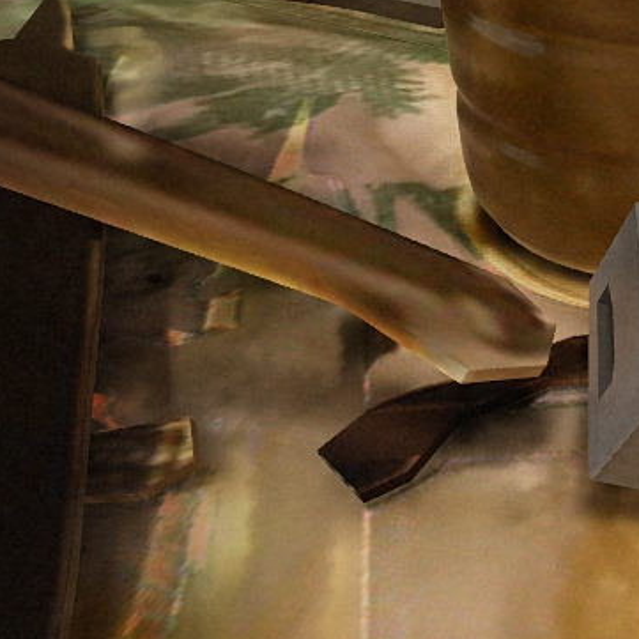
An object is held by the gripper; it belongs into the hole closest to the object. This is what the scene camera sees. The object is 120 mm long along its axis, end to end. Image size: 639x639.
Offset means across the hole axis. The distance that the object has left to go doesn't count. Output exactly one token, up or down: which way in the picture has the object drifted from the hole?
down
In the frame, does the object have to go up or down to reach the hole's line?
It has to go up in the frame.
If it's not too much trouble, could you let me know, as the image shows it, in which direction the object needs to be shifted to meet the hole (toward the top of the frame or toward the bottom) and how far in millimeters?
Toward the top of the frame, 3.7 mm
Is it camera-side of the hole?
Yes.
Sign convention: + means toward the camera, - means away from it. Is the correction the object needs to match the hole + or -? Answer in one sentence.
The correction is -.
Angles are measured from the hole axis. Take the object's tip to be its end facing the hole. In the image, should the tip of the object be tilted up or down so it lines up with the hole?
up
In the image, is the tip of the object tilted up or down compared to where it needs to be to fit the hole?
down
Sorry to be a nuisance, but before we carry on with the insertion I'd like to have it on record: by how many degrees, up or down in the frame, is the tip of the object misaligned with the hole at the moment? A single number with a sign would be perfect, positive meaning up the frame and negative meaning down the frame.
-3.3°
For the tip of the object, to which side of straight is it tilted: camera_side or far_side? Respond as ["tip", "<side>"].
["tip", "far_side"]
